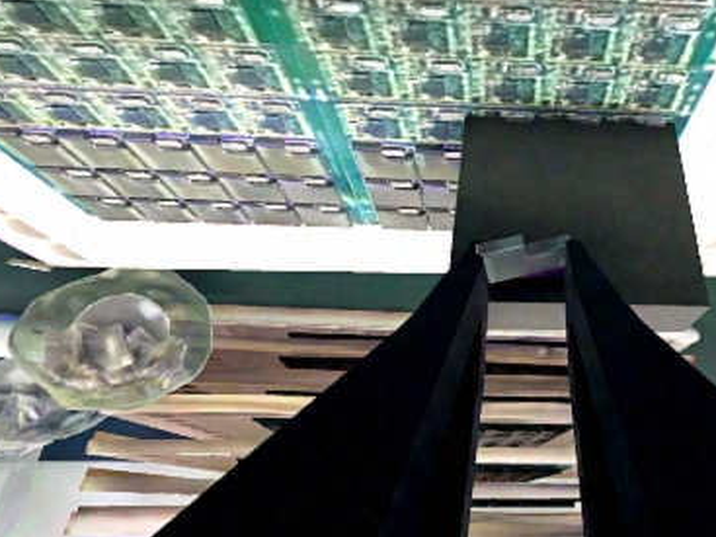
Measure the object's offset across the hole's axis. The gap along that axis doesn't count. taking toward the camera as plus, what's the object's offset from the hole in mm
+3 mm
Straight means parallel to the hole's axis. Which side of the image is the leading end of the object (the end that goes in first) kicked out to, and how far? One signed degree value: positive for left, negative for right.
-3°
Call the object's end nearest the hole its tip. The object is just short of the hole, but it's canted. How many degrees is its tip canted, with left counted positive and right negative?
-3°
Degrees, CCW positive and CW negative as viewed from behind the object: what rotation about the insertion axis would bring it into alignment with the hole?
-13°
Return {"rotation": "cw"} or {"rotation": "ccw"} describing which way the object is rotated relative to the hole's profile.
{"rotation": "ccw"}
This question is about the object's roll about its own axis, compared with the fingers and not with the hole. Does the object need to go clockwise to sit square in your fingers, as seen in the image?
Yes
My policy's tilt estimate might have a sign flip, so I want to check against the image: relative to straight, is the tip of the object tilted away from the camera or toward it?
The tip is tilted away from the camera.
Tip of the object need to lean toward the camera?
Yes
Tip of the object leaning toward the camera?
No
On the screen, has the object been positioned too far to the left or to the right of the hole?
It has been positioned too far to the left.
